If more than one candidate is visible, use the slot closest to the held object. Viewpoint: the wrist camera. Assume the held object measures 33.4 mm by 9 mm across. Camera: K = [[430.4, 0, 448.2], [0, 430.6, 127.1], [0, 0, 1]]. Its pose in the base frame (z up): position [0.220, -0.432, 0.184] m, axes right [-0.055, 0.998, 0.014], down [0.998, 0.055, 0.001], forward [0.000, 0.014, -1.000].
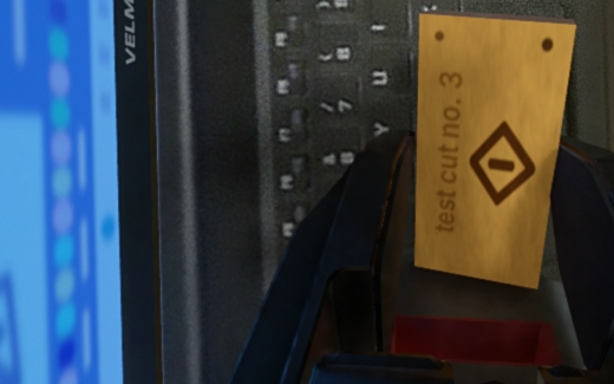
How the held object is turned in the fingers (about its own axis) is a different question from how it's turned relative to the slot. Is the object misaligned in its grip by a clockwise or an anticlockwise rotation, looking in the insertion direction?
Clockwise
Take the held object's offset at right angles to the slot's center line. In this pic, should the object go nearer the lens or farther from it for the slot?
Nearer
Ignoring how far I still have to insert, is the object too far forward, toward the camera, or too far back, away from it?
It's too far back.
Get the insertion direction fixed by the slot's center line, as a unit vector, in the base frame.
[0.94, 0.00, -0.35]
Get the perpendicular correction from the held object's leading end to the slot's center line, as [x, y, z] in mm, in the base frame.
[7.7, -2.7, 20.4]
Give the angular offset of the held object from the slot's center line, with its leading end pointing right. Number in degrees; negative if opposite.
1
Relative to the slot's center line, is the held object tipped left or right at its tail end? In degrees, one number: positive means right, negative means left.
-1
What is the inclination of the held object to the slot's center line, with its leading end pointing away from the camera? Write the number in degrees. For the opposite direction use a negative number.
1
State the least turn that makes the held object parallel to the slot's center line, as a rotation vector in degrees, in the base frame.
[0, -1, -1]
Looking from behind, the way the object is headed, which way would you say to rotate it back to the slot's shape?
Counterclockwise.
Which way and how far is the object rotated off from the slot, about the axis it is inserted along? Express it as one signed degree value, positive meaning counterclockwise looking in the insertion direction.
-11°
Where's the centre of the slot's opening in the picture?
(469, 339)
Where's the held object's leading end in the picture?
(476, 267)
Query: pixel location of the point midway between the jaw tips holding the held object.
(484, 140)
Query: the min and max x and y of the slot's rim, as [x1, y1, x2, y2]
[389, 316, 550, 364]
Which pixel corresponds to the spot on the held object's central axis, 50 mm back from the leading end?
(491, 95)
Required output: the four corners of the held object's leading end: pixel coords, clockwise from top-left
(423, 247), (538, 266), (537, 289), (414, 267)
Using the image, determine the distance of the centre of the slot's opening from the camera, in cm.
11.2 cm
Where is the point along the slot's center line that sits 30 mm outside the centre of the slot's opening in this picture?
(479, 230)
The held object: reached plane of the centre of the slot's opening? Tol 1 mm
no
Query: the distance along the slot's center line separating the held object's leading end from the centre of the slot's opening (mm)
3.3 mm
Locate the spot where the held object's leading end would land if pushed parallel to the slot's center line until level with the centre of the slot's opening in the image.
(475, 276)
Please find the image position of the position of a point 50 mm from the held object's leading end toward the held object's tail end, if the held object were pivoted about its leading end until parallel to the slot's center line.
(493, 94)
